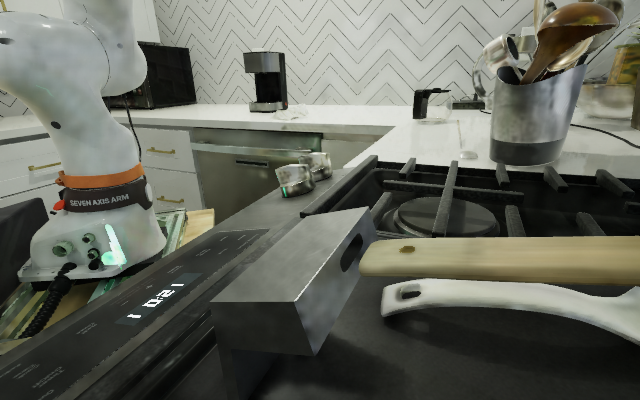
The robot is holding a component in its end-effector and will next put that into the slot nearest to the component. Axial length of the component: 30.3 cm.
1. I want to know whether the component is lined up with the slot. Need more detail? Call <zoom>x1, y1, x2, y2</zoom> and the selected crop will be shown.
<zoom>290, 50, 640, 400</zoom>
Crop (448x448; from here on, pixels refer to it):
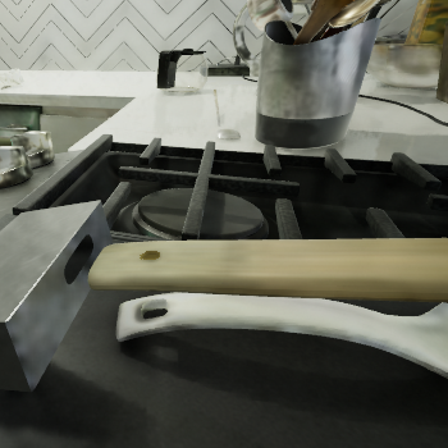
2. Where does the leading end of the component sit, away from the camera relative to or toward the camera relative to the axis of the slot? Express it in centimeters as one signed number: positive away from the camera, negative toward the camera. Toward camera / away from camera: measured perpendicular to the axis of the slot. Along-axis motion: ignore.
-0.12
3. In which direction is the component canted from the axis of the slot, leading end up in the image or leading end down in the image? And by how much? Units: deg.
4° up
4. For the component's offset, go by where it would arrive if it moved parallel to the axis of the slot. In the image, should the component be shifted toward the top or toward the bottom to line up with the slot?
Toward the top
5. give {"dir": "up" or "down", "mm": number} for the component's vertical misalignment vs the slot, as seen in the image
{"dir": "down", "mm": 3.2}
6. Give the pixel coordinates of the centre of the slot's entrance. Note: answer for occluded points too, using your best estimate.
(79,257)
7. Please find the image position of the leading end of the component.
(98,265)
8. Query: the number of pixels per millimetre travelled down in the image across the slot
2.9
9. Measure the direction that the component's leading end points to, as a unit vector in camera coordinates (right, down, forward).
[-0.87, 0.09, 0.49]
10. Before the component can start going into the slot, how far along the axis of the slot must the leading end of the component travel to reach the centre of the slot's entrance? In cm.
0.70 cm
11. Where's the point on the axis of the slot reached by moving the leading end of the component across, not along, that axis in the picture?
(98,255)
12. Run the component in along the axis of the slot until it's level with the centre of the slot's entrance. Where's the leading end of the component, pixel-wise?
(79,266)
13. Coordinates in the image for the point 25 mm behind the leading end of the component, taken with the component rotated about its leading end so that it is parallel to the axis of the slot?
(173,259)
